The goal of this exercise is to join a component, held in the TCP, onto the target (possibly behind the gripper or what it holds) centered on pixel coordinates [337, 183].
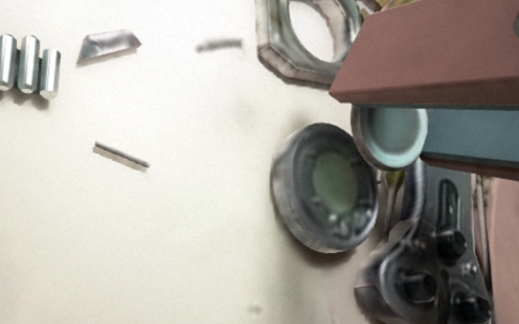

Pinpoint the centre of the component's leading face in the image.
x=385, y=122
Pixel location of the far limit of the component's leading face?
x=419, y=112
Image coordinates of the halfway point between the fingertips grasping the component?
x=409, y=93
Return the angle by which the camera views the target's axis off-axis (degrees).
49°
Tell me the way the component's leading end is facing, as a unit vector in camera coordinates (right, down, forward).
[-0.47, 0.01, 0.88]
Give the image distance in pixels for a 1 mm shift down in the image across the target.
4.0
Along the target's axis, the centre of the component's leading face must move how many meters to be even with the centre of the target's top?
0.0134 m
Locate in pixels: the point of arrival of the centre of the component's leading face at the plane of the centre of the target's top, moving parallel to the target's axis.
x=343, y=139
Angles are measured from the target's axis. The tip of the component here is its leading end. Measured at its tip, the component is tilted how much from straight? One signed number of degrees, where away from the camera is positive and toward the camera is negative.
+8°
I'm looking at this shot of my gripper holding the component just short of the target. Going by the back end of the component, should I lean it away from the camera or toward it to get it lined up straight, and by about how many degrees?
Away from the camera, 8°
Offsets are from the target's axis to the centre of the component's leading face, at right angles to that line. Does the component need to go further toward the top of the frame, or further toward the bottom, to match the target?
Further toward the bottom
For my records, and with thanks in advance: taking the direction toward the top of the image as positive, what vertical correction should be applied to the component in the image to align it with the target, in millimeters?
-9.9 mm
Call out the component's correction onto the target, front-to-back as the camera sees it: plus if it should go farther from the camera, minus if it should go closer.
-8.2 mm
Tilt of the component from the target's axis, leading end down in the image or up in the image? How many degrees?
up, 10°
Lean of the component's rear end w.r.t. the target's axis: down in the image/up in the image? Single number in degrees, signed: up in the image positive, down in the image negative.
-10
